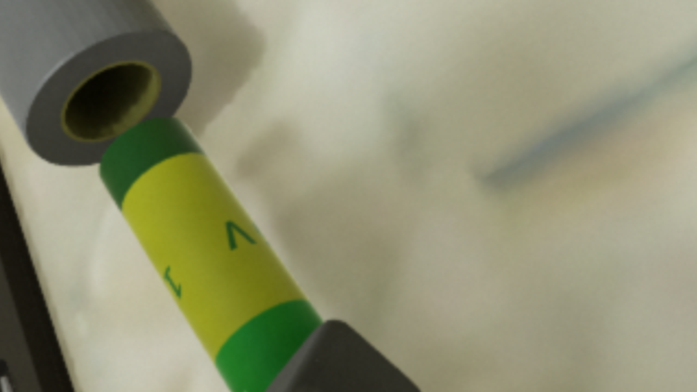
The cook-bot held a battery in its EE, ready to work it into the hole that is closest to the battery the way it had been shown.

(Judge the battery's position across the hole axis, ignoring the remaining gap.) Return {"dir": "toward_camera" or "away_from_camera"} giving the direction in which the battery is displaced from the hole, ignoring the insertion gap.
{"dir": "toward_camera"}
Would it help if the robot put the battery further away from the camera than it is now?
Yes
